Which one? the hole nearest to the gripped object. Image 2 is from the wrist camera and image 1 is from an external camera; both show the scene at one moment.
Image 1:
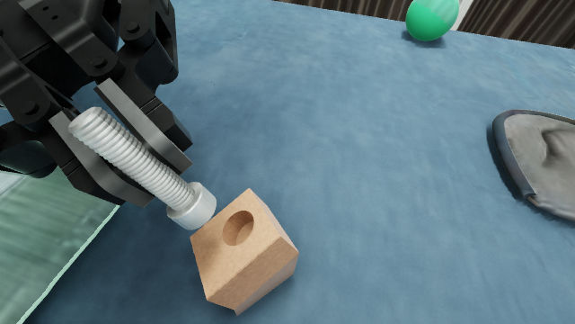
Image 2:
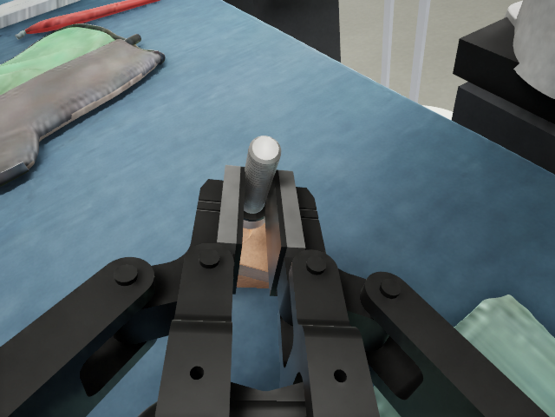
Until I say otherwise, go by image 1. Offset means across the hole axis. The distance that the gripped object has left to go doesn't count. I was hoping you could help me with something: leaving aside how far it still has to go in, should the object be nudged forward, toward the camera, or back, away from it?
forward
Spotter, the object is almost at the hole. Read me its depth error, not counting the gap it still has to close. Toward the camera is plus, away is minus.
-1 mm
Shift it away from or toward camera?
Toward
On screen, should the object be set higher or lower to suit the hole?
higher
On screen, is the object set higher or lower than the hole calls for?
lower
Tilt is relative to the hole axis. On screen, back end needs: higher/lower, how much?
Lower, 3.1°
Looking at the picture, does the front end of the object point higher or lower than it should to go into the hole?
lower
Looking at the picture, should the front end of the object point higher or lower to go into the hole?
higher
